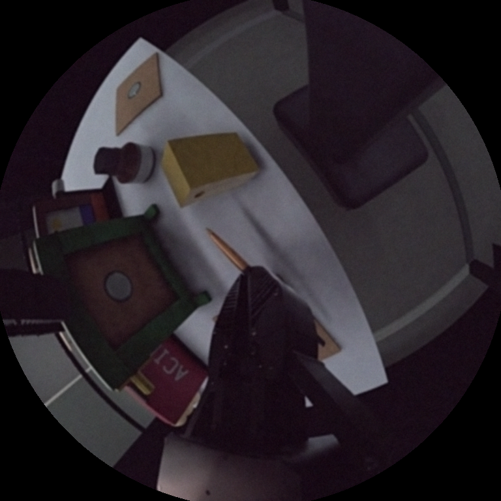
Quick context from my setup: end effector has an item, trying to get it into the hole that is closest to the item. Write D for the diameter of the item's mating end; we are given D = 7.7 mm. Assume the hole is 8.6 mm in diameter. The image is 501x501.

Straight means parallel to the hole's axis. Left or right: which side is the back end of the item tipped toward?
Right

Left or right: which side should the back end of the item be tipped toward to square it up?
Left

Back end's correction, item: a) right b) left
b

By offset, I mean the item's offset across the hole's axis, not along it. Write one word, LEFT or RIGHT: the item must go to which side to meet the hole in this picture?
RIGHT

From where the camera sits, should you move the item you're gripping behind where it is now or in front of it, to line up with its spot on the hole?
In front

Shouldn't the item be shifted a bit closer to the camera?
Yes

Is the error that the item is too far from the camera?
Yes
